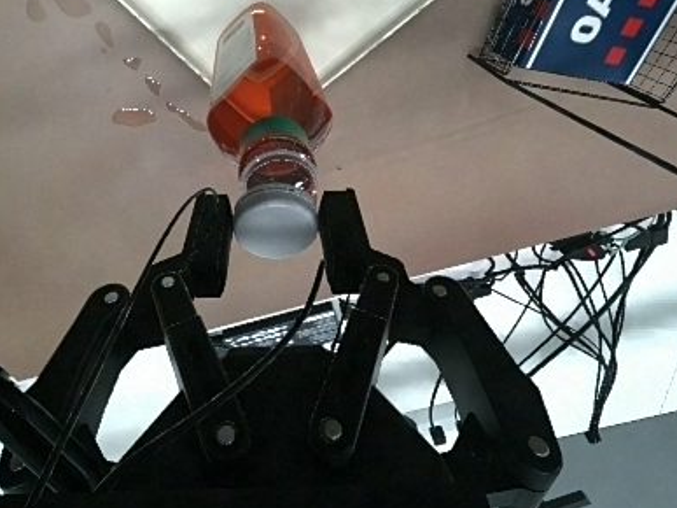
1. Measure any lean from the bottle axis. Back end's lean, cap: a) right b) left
b
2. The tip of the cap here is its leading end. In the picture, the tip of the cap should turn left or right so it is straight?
left
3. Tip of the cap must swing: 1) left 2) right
1
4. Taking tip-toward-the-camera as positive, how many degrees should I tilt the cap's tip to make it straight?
-3.4 degrees
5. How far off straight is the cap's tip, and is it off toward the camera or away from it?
3.4°, toward the camera
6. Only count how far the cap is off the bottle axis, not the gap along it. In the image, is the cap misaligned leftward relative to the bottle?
Yes
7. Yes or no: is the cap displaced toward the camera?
No
